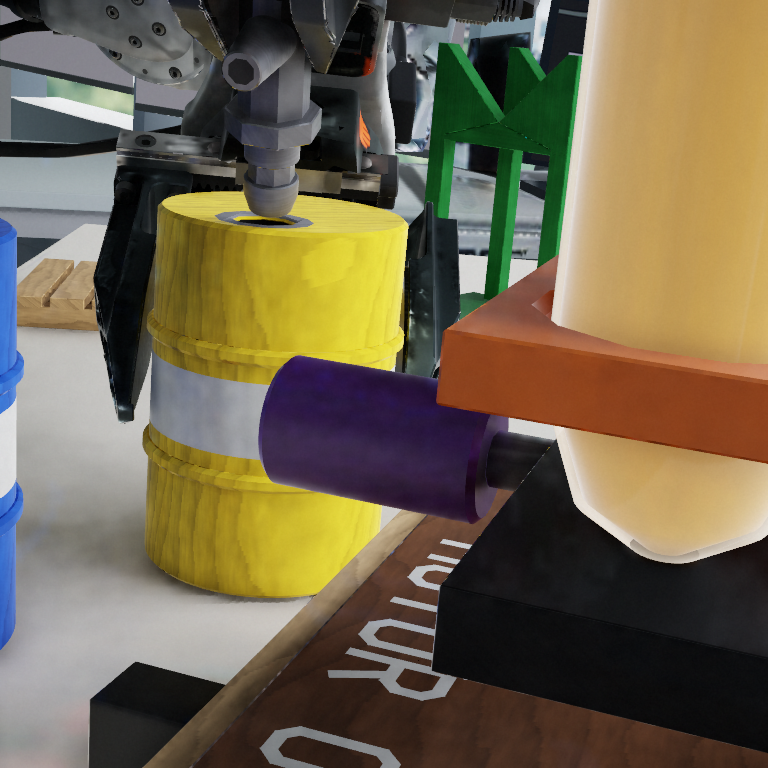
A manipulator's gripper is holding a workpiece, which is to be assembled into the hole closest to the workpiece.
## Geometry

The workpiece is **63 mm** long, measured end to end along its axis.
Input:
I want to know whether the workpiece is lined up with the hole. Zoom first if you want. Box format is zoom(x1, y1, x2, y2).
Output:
zoom(70, 0, 380, 310)
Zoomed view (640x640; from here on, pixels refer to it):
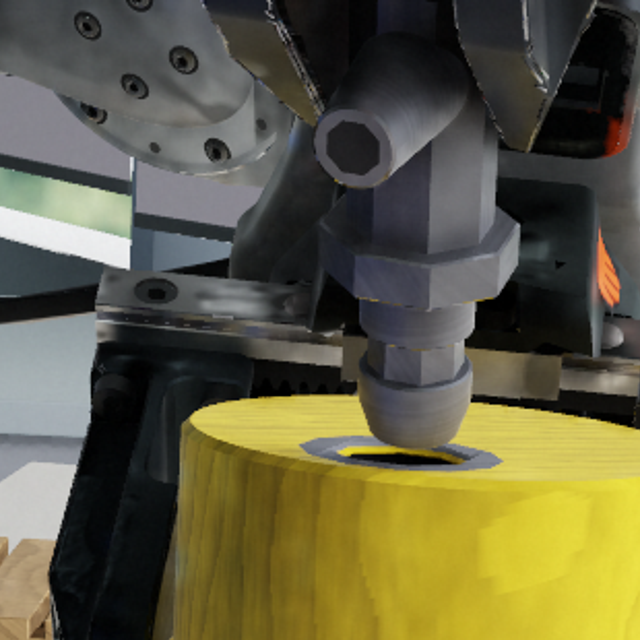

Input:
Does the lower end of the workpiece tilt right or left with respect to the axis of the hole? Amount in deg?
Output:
1° right

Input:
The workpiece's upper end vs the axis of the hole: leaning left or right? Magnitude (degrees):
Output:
1° left

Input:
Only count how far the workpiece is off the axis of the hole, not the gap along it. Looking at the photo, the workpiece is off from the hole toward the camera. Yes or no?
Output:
Yes

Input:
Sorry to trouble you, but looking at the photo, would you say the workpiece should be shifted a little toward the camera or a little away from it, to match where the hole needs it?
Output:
away

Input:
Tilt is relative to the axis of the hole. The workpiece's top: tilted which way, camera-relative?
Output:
Toward the camera.
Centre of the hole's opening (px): [401, 453]
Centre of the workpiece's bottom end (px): [413, 429]
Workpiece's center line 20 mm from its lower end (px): [419, 257]
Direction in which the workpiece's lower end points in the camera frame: [-0.08, 0.80, 0.59]
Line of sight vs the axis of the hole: 81°
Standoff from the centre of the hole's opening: 4 mm
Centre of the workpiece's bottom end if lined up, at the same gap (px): [403, 417]
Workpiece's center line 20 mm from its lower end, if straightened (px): [424, 240]
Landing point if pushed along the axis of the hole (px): [411, 466]
